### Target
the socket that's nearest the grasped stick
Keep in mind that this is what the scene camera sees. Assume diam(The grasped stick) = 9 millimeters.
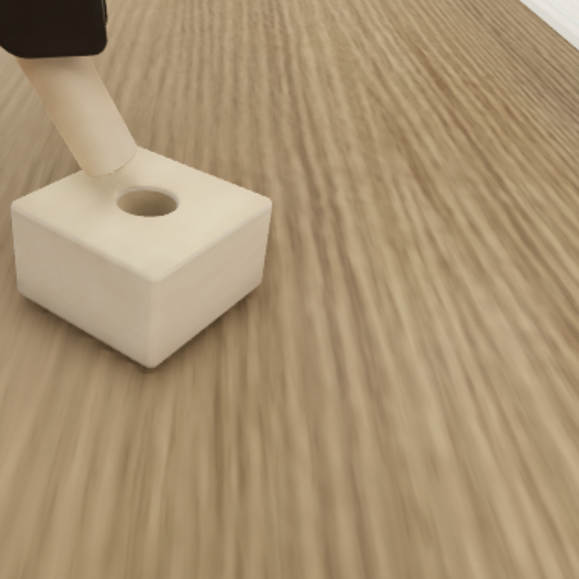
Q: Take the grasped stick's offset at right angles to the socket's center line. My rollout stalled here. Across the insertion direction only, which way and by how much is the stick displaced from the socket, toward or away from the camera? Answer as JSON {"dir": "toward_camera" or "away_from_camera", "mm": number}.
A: {"dir": "away_from_camera", "mm": 2.4}
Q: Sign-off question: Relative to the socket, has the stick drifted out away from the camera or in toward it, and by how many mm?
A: Out away from the camera, 2.4 mm
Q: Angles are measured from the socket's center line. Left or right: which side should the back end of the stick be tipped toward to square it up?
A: Right
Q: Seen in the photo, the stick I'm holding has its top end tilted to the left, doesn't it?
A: Yes
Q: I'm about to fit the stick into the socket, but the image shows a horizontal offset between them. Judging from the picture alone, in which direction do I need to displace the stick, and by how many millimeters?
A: Right, 5.5 mm.
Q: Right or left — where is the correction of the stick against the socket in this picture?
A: Right
